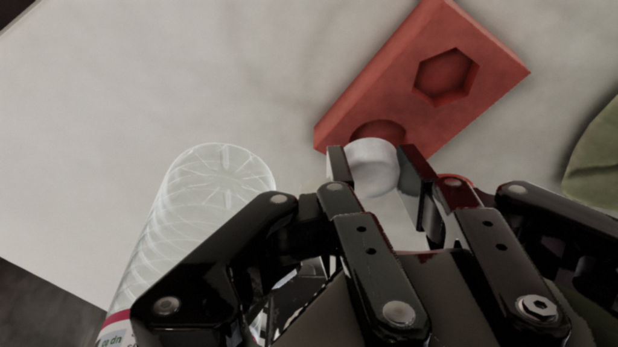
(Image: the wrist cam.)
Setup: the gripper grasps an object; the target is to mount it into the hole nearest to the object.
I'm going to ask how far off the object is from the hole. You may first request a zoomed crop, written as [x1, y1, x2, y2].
[280, 80, 430, 230]
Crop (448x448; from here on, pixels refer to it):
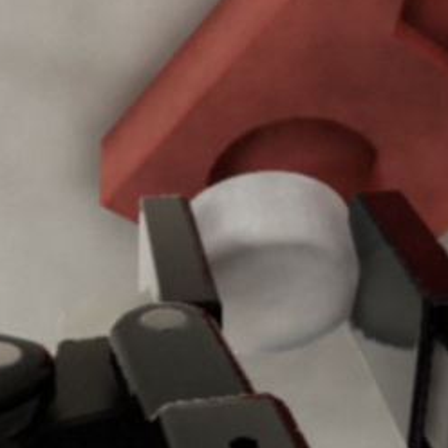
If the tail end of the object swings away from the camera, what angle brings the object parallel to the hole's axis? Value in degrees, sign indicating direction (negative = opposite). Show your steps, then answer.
If it were straight, the object would be seen about 42° from end-on
It's seen about 46° from end-on
Its tail end leans 46 - 42 = 4° further from the camera, so its leading end points nearer to the camera
Answer: -4
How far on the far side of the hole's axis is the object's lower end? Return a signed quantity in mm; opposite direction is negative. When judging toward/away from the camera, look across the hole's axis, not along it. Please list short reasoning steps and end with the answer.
Leading end at (260, 237), hole at (294, 189)
Gap along the axis ≈ 15.3 mm
Pushed straight in, it lands at (252, 175)
Its miss has a component of 20.6 px nearer to the camera
Scale that way ≈ 4.73 px/mm
Offset = 20.6 / 4.73 = 4.4 mm
Answer: -4.4
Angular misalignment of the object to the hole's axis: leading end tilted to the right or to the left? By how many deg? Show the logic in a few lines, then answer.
Leading end at (260, 237)
10 mm back along its center line: (267, 286)
If it were straight, that would be at (266, 283)
The difference has a component of 1.1 px to the right
At about 6.93 px/mm, that's 1.1 / 6.93 = 0.2 mm
Its tail end leans asin(0.2 / 10) = 1° that way, so its leading end points to the left
Answer: Left, 1 deg
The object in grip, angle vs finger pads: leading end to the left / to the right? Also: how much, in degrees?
Right, 2 deg
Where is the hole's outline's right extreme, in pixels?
(384, 175)
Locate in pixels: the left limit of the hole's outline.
(205, 203)
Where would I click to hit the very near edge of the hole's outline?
(284, 118)
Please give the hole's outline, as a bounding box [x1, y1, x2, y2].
[205, 117, 384, 254]
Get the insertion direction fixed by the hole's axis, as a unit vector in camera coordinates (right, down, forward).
[0.03, -0.69, 0.72]
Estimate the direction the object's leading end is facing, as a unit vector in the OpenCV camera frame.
[-0.01, -0.74, 0.67]
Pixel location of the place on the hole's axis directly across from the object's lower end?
(304, 252)
